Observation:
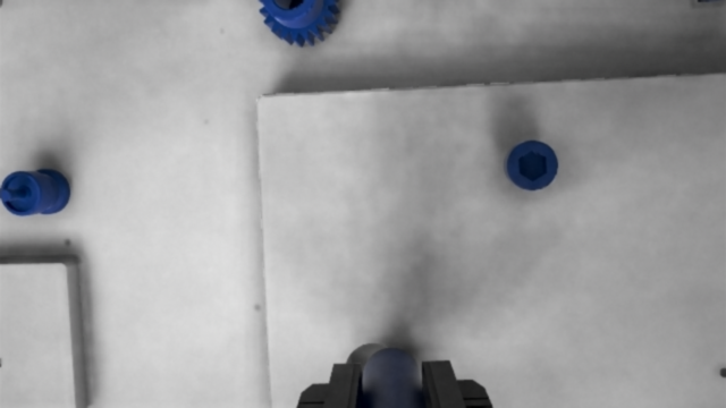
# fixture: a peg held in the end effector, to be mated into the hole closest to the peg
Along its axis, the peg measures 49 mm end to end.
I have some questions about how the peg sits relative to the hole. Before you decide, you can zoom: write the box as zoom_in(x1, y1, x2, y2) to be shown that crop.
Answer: zoom_in(300, 258, 450, 408)
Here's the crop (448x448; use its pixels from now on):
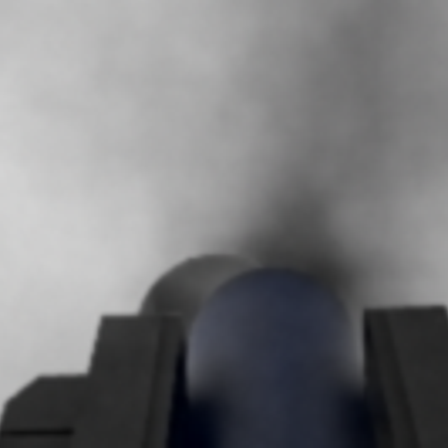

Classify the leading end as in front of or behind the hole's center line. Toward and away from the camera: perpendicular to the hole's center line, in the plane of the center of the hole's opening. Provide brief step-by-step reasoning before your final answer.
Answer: Leading end at (273, 350), hole at (221, 340)
Gap along the axis ≈ 3.3 mm
Pushed straight in, it lands at (275, 338)
Its miss has a component of 14.6 px toward the viewer
Scale that way ≈ 10.06 px/mm
Offset = 14.6 / 10.06 = 1.5 mm
Final answer: In front

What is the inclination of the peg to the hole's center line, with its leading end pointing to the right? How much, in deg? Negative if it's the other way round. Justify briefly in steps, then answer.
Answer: Leading end at (273, 350)
20 mm back along its center line: (277, 424)
If it were straight, that would be at (259, 431)
The difference has a component of 16.2 px to the right
At about 11.88 px/mm, that's 16.2 / 11.88 = 1.4 mm
Its tail end leans asin(1.4 / 20) = 4° that way, so its leading end points to the left
Final answer: -4

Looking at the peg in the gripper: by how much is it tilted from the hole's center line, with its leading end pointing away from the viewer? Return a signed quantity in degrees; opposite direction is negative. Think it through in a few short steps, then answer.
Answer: If it were straight, the peg would be seen about 20° from end-on
It's seen about 18° from end-on
Its tail end leans 20 - 18 = 2° toward the viewer, so its leading end points away from the viewer
Final answer: 2

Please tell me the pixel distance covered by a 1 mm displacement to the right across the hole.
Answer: 10.3

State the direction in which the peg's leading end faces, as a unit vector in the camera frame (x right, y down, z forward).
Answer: [0.03, -0.04, 1.00]
